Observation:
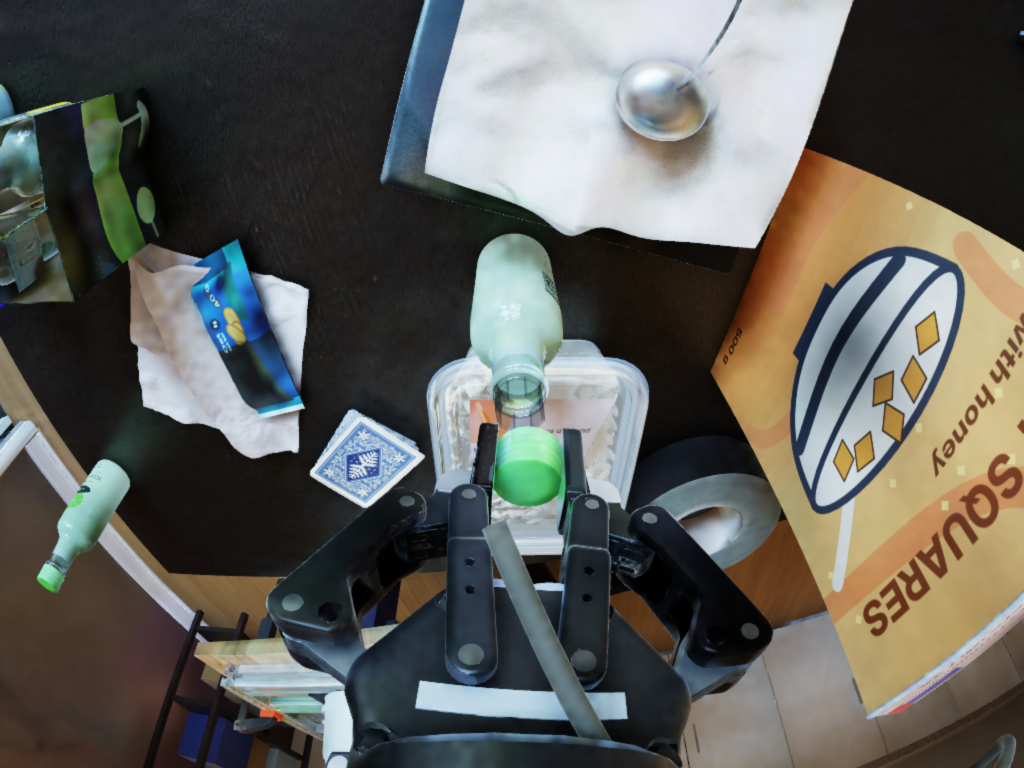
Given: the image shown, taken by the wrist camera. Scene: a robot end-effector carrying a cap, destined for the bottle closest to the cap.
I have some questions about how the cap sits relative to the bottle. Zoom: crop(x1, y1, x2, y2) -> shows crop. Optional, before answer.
crop(450, 370, 580, 500)
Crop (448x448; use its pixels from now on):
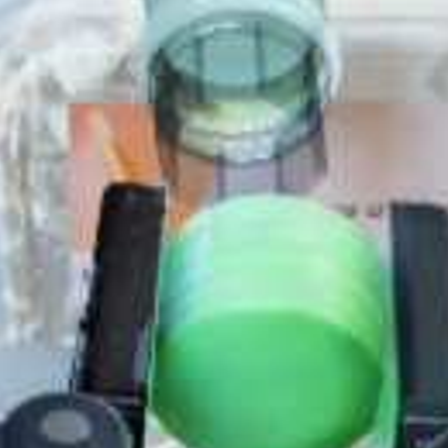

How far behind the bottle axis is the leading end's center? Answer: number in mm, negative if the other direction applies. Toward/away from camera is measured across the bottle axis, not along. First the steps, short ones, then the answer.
Leading end at (271, 280), bottle at (242, 157)
Gap along the axis ≈ 13.7 mm
Pushed straight on, it lands at (267, 202)
Its miss has a component of 45.9 px away from the viewer
Scale that way ≈ 6.61 px/mm
Offset = 45.9 / 6.61 = 6.9 mm
Final answer: 6.9

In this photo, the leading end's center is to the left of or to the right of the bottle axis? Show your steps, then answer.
Leading end at (271, 280), bottle at (242, 157)
Gap along the axis ≈ 13.7 mm
Pushed straight on, it lands at (267, 202)
Its miss has a component of 22.3 px to the right
Scale that way ≈ 8.57 px/mm
Offset = 22.3 / 8.57 = 2.6 mm
Final answer: Right

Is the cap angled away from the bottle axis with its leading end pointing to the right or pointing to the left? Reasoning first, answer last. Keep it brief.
Leading end at (271, 280)
10 mm back along its center line: (267, 343)
If it were straight, that would be at (275, 343)
The difference has a component of 7.3 px to the left
At about 9.29 px/mm, that's 7.3 / 9.29 = 0.8 mm
Its tail end leans asin(0.8 / 10) = 5° that way, so its leading end points to the right
Final answer: Right

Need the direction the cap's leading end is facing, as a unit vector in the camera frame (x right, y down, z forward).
[0.06, -0.58, 0.81]

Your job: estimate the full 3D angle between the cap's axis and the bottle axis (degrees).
4 deg
